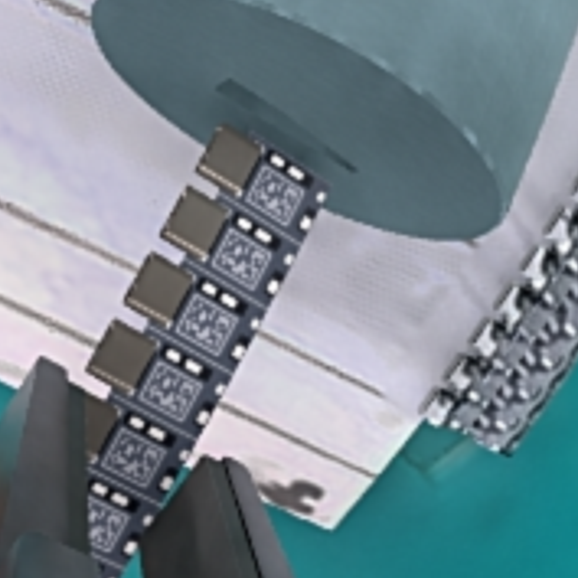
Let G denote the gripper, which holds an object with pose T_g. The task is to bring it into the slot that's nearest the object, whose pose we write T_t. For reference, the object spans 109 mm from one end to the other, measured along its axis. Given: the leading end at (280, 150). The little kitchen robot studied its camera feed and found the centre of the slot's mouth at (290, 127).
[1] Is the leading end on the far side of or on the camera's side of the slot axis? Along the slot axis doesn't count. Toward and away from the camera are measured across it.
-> Far side
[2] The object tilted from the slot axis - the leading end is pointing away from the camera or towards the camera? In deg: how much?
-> 0 degrees
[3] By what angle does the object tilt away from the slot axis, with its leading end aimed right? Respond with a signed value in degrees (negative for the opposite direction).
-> 0
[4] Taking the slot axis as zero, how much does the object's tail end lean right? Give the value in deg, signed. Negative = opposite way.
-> 0
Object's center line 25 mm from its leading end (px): (204, 297)
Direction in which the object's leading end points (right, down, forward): [0.47, -0.88, 0.06]
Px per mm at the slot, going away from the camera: 2.3
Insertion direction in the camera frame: [0.48, -0.88, 0.05]
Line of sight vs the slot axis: 70 degrees
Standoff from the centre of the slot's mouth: 1.6 mm
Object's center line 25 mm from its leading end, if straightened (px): (203, 297)
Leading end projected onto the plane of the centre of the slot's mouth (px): (284, 141)
